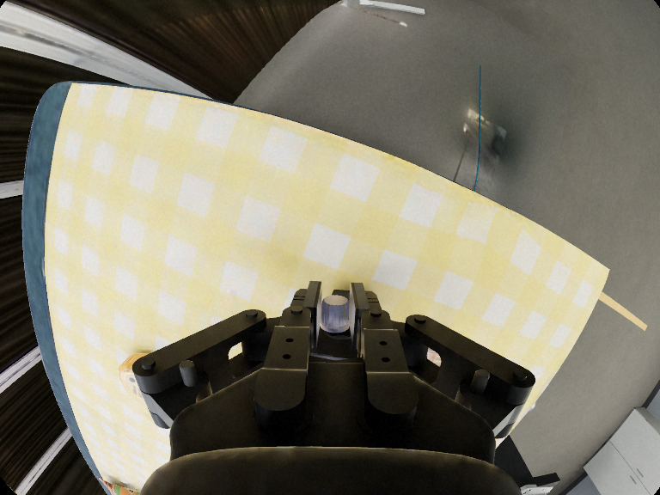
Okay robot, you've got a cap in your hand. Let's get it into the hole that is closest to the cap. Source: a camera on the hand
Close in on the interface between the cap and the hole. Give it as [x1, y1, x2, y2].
[280, 260, 380, 360]
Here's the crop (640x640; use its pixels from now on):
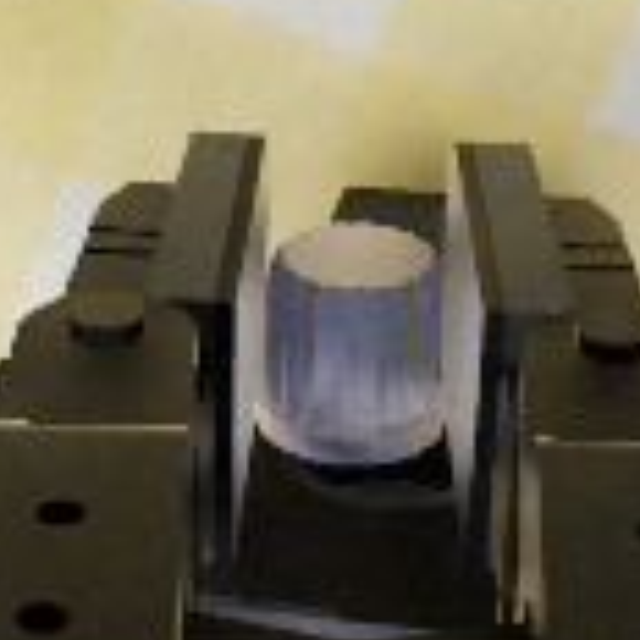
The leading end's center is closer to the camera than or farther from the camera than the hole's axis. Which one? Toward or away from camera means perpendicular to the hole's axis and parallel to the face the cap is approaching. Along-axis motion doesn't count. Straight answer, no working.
farther
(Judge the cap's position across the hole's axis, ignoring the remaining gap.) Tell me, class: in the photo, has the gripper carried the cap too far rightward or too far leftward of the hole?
It has carried it too far leftward.
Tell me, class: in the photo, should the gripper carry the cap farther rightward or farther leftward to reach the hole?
It should carry it farther rightward.
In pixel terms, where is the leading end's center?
[350, 416]
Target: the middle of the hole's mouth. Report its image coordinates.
[393, 443]
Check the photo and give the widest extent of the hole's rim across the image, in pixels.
200 px
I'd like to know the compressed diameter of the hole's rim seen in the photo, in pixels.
102 px
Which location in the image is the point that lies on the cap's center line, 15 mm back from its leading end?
[356, 268]
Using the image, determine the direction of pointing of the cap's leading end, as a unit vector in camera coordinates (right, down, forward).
[-0.03, 0.97, 0.25]
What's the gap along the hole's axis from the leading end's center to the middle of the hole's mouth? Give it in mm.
1.7 mm
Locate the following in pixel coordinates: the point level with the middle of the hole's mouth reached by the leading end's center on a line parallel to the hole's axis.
[350, 432]
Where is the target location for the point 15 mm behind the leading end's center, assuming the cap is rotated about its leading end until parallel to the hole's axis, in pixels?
[353, 268]
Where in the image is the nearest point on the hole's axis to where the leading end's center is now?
[394, 427]
